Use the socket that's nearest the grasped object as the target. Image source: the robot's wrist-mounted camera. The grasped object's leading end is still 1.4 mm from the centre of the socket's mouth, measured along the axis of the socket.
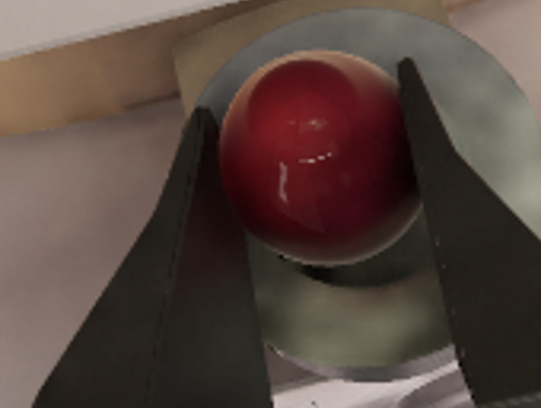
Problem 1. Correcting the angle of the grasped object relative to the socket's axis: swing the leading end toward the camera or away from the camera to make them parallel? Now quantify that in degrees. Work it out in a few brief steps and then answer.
Leading end at [330, 168]
30 mm back along its center line: [309, 124]
If it were straight, that would be at [314, 122]
The difference has a component of 0.7 px toward the camera
At about 5.5 px/mm, that's 0.7 / 5.5 = 0.1 mm
Its rear end leans asin(0.1 / 30) = 0° that way
=> 0°
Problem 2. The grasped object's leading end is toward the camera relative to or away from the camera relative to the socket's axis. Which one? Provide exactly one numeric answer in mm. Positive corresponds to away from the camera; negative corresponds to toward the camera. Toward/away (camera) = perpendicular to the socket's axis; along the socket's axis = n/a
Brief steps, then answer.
Leading end at [330, 168], socket at [358, 178]
Gap along the axis ≈ 1.4 mm
Pushed straight in, it lands at [330, 170]
Its miss has a component of 15.7 px away from the camera
Scale that way ≈ 4.81 px/mm
Offset = 15.7 / 4.81 = 3.3 mm
=> +3.3
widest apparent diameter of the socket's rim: 224 px
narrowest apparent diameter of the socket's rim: 211 px
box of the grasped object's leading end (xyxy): [231, 75, 431, 267]
